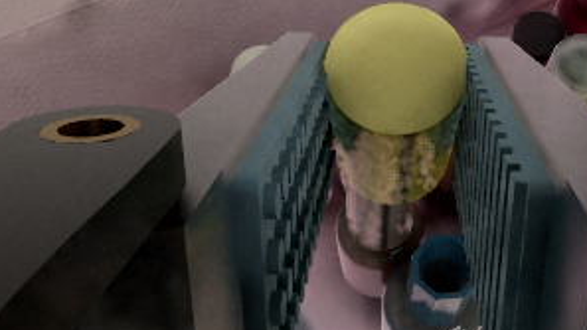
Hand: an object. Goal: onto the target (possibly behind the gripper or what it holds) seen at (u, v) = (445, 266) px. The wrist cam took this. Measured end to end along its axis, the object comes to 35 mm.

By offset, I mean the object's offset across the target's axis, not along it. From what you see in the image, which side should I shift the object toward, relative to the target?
The right
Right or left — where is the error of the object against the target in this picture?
Left
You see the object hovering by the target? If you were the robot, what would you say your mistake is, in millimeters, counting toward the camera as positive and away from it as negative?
-9.5 mm
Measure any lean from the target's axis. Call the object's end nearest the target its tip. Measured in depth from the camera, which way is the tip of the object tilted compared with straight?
Away from the camera
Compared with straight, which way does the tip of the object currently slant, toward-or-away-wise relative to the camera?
Away from the camera
